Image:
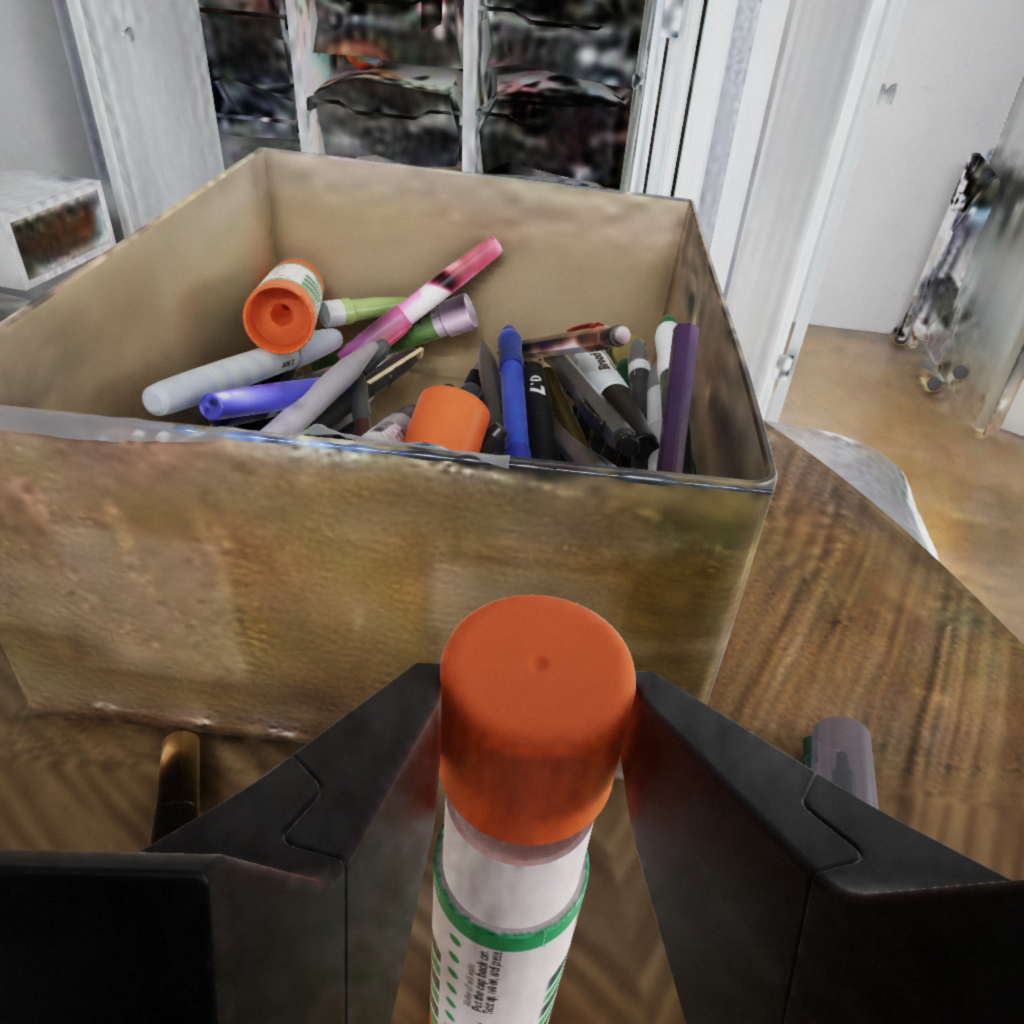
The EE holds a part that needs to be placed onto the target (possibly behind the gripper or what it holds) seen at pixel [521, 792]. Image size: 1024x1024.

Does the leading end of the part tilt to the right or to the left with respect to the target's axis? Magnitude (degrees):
Right, 1°

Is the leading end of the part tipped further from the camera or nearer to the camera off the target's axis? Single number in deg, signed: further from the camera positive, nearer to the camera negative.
2

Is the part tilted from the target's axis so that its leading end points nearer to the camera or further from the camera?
Further

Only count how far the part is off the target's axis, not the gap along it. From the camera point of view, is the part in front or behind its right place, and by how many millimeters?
Behind, 2 mm

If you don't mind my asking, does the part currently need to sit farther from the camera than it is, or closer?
closer

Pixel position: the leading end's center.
(526, 761)

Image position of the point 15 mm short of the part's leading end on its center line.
(534, 699)

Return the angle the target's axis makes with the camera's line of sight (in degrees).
32°

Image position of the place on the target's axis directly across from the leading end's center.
(524, 770)

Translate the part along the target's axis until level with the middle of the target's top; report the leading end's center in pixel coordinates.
(523, 782)

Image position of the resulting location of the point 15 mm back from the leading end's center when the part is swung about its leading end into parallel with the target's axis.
(536, 696)

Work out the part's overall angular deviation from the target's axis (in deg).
2°
